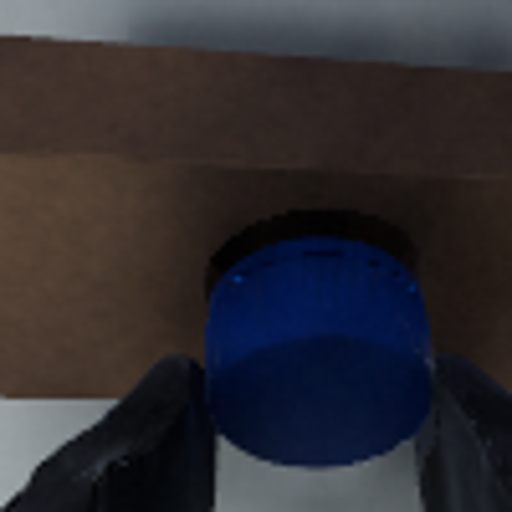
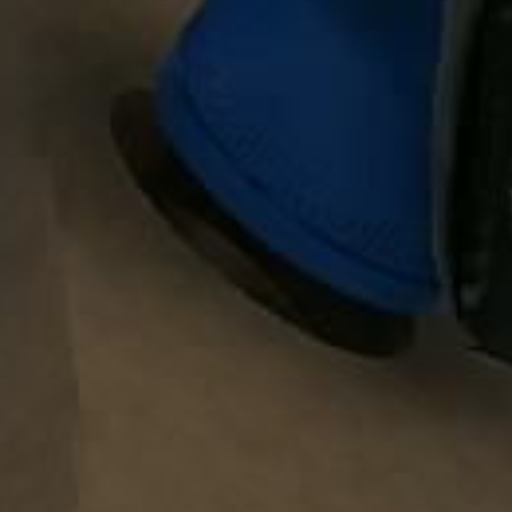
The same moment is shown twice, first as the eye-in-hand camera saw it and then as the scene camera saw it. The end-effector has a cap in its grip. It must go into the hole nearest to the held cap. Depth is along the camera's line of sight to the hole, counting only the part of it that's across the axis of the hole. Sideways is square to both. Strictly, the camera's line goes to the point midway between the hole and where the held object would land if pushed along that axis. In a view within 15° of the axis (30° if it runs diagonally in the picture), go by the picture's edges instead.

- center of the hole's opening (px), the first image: [315, 284]
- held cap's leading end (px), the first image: [317, 315]
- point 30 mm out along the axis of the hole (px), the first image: [336, 479]
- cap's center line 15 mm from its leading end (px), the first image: [321, 405]
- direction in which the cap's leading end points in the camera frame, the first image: [-0.05, -0.74, 0.67]
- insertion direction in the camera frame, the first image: [-0.11, -0.79, 0.61]
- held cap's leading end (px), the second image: [309, 174]
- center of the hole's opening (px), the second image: [265, 216]
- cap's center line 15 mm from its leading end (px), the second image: [429, 27]
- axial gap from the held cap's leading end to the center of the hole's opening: 4.9 mm
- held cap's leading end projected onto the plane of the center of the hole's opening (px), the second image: [270, 219]
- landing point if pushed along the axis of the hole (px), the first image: [314, 287]

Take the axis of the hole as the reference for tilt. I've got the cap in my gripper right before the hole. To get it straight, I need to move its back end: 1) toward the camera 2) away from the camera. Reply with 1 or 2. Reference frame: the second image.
2

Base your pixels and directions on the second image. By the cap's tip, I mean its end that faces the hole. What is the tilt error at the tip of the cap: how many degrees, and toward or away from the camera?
5° away from the camera

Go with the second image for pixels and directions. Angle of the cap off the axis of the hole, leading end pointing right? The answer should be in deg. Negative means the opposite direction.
+1

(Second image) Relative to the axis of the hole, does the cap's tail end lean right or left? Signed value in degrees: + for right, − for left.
-1
